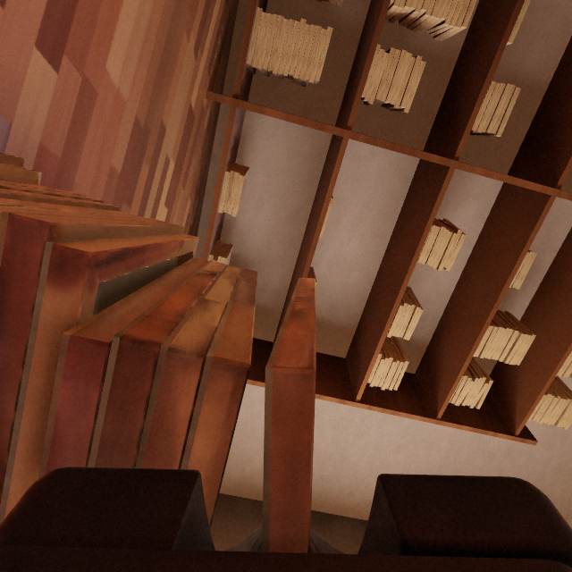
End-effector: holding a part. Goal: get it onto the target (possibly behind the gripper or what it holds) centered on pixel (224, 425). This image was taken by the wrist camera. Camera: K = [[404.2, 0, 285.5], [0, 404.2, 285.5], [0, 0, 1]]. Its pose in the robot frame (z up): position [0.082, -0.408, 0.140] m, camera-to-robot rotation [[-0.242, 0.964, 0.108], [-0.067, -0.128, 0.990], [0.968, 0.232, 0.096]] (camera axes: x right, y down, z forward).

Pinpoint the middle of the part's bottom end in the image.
(286, 440)
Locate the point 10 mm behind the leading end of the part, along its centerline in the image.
(304, 441)
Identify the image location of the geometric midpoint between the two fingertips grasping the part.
(282, 539)
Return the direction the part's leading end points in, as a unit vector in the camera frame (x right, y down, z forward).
[-1.00, -0.03, 0.07]
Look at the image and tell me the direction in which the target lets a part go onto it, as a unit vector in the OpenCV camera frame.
[-0.97, -0.23, -0.10]
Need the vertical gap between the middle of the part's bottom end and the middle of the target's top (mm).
35 mm
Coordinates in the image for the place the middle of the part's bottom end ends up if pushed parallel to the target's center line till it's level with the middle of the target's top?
(225, 428)
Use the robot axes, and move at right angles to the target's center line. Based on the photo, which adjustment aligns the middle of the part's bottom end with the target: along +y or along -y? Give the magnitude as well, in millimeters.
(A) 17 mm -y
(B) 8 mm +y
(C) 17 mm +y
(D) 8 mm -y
C
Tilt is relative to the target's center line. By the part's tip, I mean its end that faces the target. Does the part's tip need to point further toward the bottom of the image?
No
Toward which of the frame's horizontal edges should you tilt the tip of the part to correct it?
Toward the top edge
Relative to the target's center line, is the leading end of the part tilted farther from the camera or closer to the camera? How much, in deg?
Farther, 13°
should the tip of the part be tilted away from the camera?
no
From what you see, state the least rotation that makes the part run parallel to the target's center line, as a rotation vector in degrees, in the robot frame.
[-8, 13, 0]
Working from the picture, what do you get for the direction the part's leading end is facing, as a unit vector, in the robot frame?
[0.22, 0.14, -0.97]
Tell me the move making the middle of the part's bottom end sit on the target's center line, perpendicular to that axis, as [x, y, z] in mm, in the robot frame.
[7.4, 17.3, 0.0]
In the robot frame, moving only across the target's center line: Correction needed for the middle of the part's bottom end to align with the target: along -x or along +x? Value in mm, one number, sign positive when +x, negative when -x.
+7
